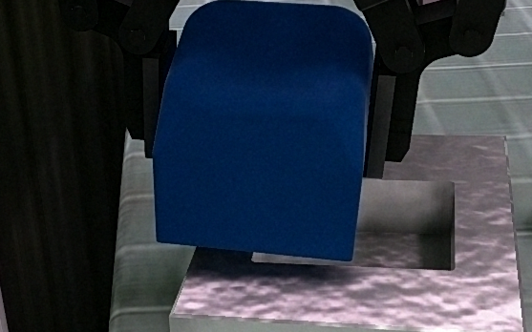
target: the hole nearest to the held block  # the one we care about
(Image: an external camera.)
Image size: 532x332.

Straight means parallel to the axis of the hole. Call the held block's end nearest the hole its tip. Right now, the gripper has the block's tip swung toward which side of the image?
Left
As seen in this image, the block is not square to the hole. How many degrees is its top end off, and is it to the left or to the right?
3.7 degrees, to the right
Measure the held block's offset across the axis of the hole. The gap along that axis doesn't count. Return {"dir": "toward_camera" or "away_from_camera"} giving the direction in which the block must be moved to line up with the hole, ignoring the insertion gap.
{"dir": "away_from_camera"}
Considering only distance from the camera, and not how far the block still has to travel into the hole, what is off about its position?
It is too close to the camera
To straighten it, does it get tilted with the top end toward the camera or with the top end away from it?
Top away
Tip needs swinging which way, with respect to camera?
Toward the camera.
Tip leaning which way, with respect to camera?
Away from the camera.
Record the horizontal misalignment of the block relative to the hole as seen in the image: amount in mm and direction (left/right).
32 mm left
